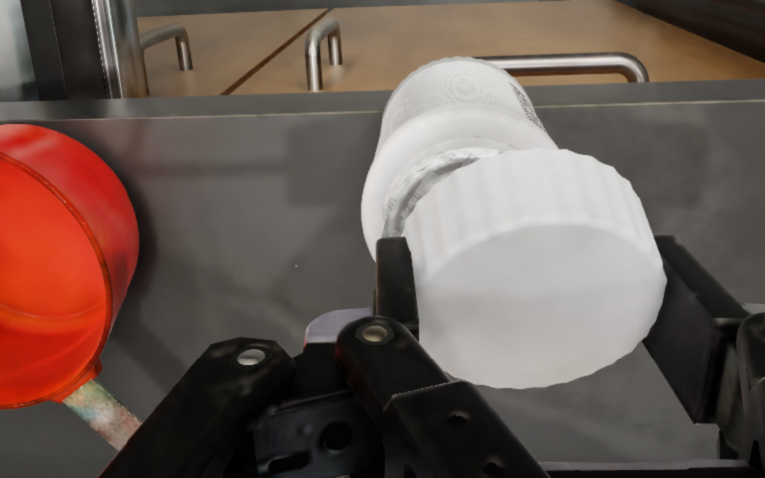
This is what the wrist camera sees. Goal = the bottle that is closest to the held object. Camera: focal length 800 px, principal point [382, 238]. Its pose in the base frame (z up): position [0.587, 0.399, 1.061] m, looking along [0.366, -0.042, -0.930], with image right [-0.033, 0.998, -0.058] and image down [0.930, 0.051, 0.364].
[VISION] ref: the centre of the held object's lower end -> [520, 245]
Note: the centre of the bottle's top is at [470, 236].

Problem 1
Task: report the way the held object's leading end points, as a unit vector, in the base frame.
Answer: [-0.37, -0.10, -0.92]

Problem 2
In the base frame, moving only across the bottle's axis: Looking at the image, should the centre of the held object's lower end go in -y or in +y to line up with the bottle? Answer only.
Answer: -y

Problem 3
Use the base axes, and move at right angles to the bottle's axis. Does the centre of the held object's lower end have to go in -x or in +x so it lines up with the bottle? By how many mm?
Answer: 3.2 mm +x

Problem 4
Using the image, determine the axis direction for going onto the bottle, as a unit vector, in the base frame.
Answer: [0.00, 0.00, -1.00]

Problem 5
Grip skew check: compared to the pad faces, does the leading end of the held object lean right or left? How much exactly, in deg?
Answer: 1 degree left

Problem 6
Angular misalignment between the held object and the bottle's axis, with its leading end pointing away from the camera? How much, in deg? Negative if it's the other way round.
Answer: -23

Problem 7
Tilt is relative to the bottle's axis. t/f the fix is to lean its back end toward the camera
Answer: true

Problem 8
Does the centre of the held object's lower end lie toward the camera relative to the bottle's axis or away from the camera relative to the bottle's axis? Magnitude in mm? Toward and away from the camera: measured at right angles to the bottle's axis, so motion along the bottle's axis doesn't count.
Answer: 0.6 mm toward

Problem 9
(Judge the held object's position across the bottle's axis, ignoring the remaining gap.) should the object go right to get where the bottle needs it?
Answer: no

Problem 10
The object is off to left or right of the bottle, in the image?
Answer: Right
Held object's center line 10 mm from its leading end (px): [528, 279]
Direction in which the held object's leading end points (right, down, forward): [-0.04, -0.68, 0.73]
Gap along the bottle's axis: 12.5 mm
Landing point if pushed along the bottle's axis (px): [514, 225]
